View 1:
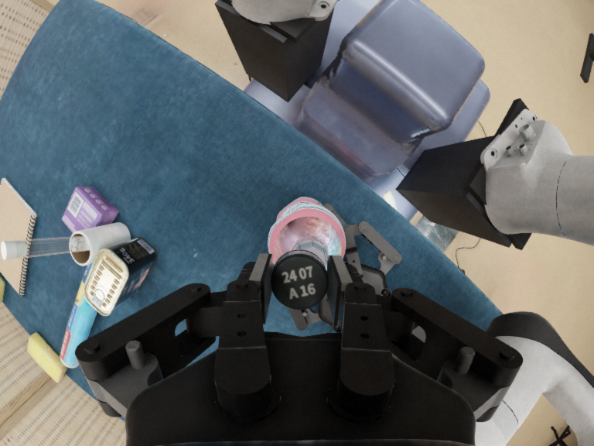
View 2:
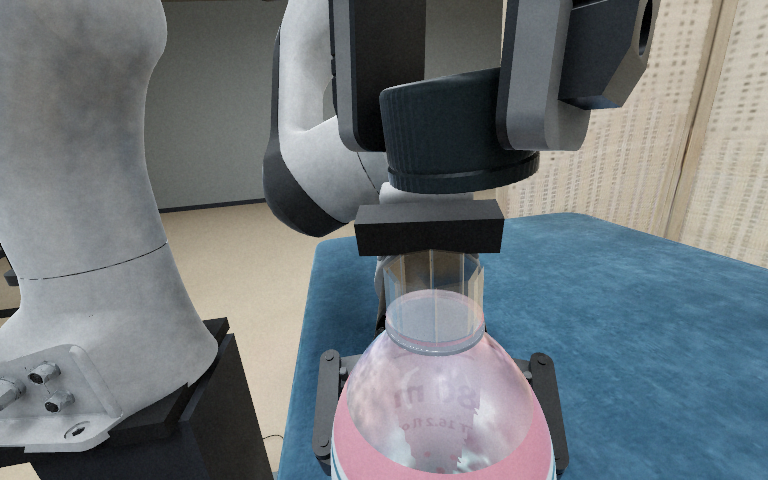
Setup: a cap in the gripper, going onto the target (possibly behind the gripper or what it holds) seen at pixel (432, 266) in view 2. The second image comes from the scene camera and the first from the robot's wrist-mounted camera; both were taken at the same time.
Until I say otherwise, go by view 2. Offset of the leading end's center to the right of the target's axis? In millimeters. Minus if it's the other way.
+7
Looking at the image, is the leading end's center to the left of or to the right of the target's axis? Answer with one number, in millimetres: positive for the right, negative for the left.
+7
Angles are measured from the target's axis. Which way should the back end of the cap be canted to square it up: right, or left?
It should be canted right.
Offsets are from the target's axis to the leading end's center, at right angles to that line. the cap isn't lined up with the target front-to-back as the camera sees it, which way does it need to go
back, away from the camera
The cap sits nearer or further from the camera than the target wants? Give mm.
Nearer, 4 mm.
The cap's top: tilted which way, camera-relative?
Toward the camera.
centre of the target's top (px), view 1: [310, 263]
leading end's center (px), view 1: [299, 275]
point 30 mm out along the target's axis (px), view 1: [313, 278]
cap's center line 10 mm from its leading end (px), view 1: [299, 279]
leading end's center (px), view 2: [459, 172]
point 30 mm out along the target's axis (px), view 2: [429, 146]
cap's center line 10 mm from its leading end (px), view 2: [457, 124]
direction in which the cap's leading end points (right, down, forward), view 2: [0.16, 0.90, 0.41]
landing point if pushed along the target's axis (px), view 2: [459, 273]
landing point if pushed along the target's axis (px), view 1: [298, 263]
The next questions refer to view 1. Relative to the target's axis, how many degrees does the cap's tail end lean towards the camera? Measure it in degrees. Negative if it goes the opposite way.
+7
